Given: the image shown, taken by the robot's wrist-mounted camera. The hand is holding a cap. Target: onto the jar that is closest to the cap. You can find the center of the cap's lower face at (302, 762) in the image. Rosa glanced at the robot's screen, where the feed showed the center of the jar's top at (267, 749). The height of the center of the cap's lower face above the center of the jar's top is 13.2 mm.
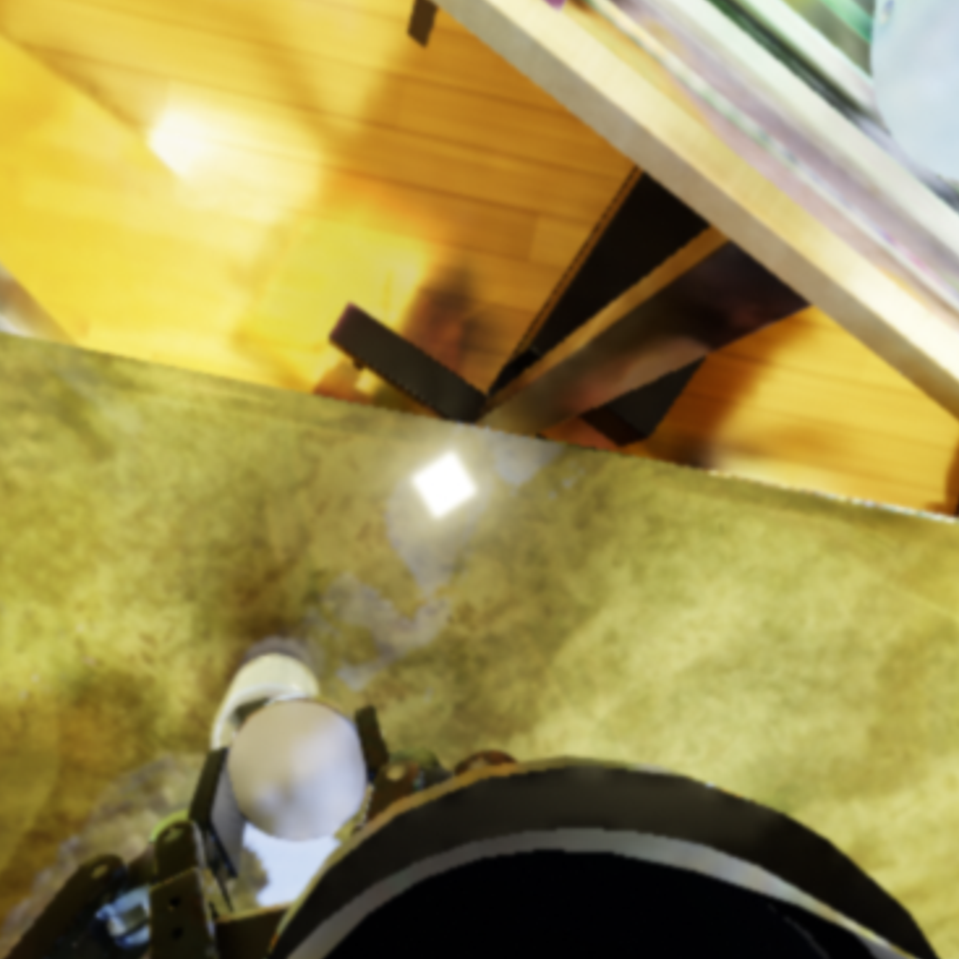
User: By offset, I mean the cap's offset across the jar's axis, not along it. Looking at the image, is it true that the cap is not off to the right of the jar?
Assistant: No
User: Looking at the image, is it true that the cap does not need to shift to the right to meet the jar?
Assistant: Yes
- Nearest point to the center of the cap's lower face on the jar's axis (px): (265, 762)
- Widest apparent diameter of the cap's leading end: 138 px
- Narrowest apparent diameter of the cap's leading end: 137 px
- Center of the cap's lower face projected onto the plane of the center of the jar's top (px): (301, 749)
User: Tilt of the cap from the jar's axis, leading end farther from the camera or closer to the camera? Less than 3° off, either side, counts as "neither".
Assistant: Farther
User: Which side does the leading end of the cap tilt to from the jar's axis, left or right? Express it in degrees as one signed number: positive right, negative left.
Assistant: 10
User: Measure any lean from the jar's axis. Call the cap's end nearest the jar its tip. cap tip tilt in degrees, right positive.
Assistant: 10
